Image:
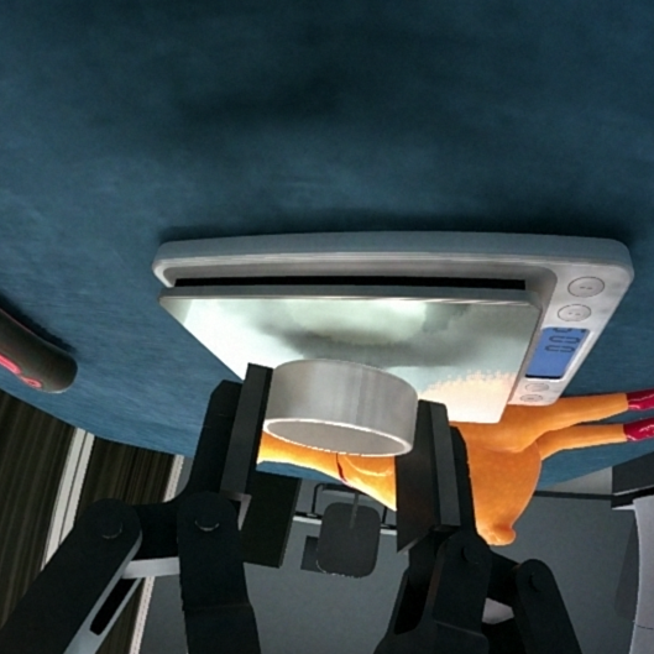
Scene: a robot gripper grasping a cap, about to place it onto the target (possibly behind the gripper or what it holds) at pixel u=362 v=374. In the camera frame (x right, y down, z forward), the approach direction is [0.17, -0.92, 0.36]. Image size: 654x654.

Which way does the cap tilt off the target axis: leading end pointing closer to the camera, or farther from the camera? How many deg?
1° closer
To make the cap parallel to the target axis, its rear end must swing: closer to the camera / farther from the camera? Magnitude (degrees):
1° closer
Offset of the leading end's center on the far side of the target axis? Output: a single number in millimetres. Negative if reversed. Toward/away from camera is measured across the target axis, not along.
-20.0
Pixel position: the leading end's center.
(344, 384)
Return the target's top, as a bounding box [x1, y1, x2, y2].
[149, 297, 547, 424]
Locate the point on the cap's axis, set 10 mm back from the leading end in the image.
(338, 419)
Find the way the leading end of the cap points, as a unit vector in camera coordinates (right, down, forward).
[0.18, -0.92, 0.35]
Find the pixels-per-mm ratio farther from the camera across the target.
1.0
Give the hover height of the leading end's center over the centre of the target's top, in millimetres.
10.7
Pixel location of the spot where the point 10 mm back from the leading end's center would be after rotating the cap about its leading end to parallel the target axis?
(338, 419)
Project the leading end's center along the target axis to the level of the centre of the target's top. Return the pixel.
(349, 348)
